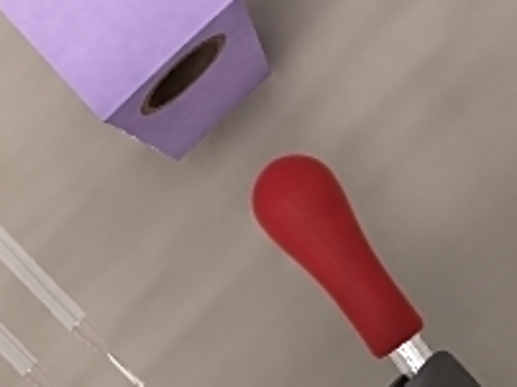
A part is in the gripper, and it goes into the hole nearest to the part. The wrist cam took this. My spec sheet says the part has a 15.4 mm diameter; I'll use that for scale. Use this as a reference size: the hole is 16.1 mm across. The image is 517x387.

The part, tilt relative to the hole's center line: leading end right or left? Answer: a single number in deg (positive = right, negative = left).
+7

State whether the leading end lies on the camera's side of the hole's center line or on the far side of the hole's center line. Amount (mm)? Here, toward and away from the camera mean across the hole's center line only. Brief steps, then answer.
Leading end at (269, 163), hole at (183, 75)
Gap along the axis ≈ 21.3 mm
Pushed straight in, it lands at (185, 74)
Its miss has a component of 0.6 px away from the camera
Scale that way ≈ 1.41 px/mm
Offset = 0.6 / 1.41 = 0.4 mm
Final answer: Far side, 0.4 mm
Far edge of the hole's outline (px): (191, 82)
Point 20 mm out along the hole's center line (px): (262, 158)
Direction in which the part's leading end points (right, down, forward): [-0.59, -0.80, -0.12]
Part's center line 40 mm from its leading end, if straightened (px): (431, 335)
